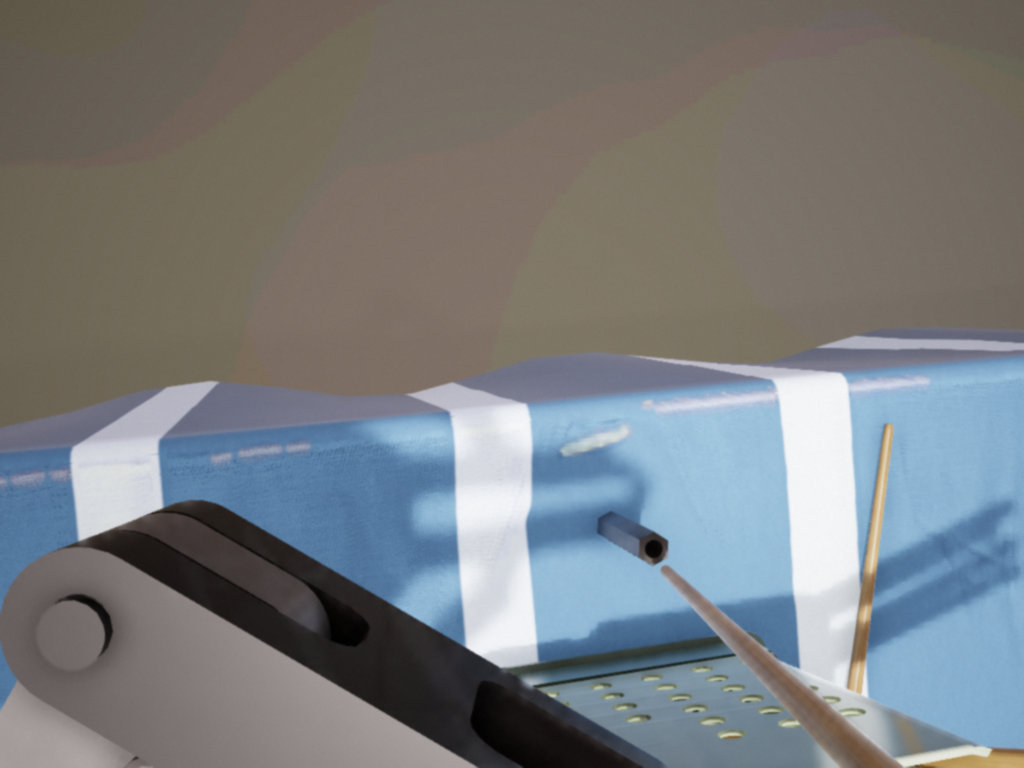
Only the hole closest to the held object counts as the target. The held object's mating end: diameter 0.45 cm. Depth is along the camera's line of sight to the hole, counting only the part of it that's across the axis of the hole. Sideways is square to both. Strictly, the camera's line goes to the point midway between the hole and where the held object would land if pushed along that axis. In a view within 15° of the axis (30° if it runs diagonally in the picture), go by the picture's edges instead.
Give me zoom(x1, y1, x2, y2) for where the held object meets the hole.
zoom(620, 500, 720, 600)
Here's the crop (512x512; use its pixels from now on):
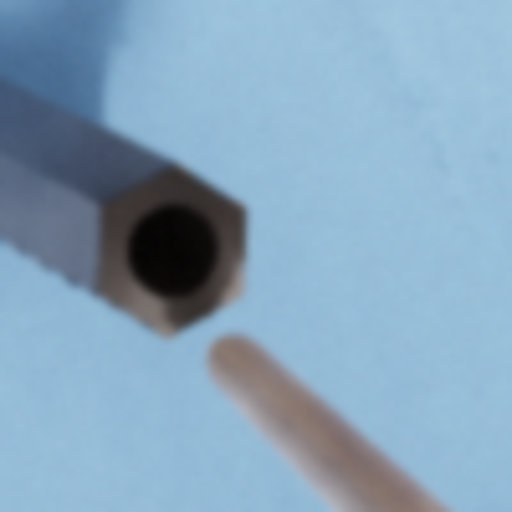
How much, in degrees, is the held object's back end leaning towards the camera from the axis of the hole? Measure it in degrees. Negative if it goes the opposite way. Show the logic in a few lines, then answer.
Leading end at [227, 355]
30 mm back along its center line: [337, 461]
If it were straight, that would be at [395, 452]
The difference has a component of 46.1 px towards the camera
At about 16.29 px/mm, that's 46.1 / 16.29 = 2.8 mm
Its back end leans asin(2.8 / 30) = 5° that way, so its leading end points away from the camera
Answer: 5
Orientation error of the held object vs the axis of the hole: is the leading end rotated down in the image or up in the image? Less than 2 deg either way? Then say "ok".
up
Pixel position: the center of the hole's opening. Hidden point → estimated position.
[173, 251]
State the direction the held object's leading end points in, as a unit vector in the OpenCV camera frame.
[-0.06, -0.02, 1.00]
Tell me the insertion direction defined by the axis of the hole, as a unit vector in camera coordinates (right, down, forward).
[-0.18, -0.01, 0.98]
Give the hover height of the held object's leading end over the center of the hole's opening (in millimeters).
13.1 mm
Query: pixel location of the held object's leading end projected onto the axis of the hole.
[237, 285]
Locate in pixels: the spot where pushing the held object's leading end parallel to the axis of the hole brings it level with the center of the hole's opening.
[163, 318]
